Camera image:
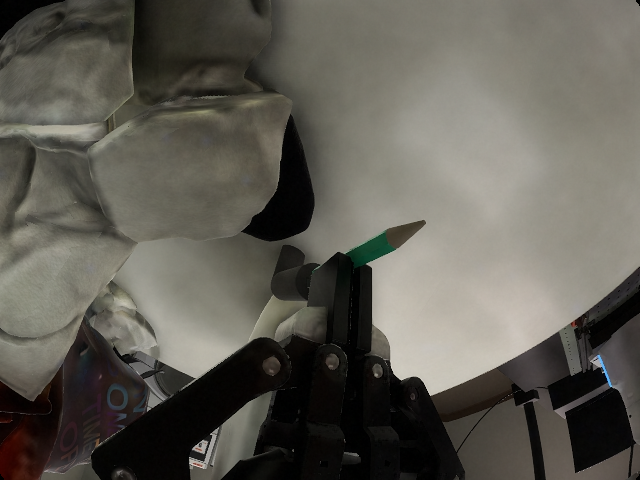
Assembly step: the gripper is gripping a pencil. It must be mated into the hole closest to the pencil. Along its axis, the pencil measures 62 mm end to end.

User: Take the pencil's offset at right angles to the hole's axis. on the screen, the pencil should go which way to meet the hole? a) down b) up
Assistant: a

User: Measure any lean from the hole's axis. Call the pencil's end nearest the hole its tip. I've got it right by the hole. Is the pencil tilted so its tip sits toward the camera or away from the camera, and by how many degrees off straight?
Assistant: Tip toward the camera, 10.7°

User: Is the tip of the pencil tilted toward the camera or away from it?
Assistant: toward

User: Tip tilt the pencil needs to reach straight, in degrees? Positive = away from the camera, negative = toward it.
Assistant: +10.7°

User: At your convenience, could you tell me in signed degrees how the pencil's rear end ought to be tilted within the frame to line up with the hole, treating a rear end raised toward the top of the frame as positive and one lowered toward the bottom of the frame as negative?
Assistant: -9.5°

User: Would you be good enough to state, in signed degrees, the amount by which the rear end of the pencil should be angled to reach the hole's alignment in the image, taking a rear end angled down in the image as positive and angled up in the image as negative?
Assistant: +9.5°

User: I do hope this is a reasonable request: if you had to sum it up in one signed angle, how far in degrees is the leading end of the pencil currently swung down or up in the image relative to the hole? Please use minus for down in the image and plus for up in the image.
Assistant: -9.5°
